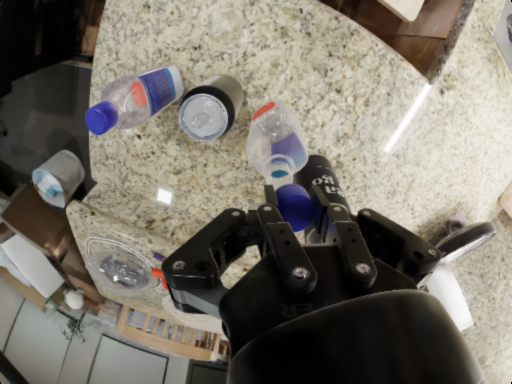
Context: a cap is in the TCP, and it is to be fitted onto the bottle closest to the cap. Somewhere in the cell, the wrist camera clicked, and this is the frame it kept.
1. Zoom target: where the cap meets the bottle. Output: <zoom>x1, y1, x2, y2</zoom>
<zoom>220, 140, 330, 250</zoom>
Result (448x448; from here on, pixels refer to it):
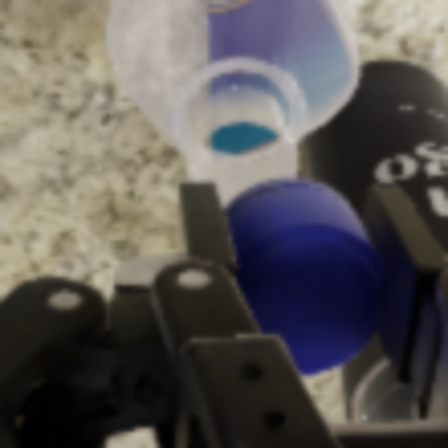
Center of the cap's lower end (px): (284, 250)
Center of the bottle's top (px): (242, 163)
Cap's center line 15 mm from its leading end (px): (298, 287)
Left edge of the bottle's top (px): (186, 168)
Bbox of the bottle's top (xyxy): [186, 115, 298, 208]
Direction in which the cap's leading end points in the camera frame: [-0.03, -0.39, 0.92]
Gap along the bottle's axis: 33.4 mm
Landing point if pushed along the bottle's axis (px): (273, 153)
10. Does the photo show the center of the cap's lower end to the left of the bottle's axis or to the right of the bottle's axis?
Right
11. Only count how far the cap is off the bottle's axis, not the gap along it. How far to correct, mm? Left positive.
7.0 mm
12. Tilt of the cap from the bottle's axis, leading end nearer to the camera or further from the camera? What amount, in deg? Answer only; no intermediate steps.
14° further
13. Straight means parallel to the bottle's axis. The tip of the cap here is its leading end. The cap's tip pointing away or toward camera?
away
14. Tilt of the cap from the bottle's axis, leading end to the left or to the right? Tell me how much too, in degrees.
6° left
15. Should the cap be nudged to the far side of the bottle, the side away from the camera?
Yes
